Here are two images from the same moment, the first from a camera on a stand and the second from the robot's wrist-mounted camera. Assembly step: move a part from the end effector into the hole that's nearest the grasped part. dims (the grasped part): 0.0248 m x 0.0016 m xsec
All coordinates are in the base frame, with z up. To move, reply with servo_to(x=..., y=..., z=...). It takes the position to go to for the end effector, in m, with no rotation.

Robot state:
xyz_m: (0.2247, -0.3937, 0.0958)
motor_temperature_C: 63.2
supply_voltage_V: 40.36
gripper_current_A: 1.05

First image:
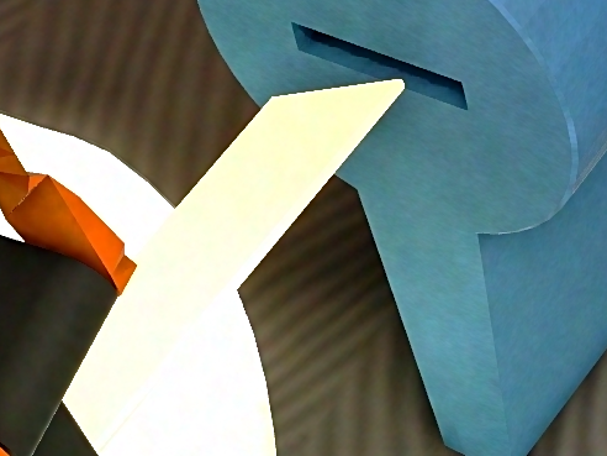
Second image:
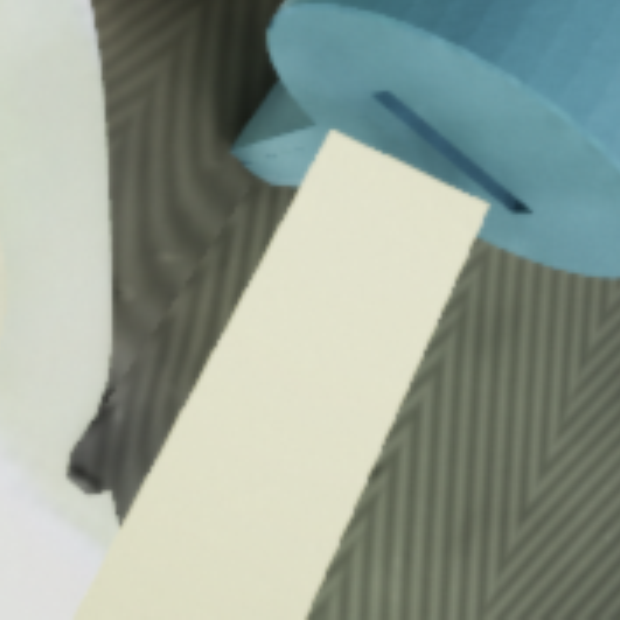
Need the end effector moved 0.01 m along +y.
servo_to(x=0.2247, y=-0.3837, z=0.0958)
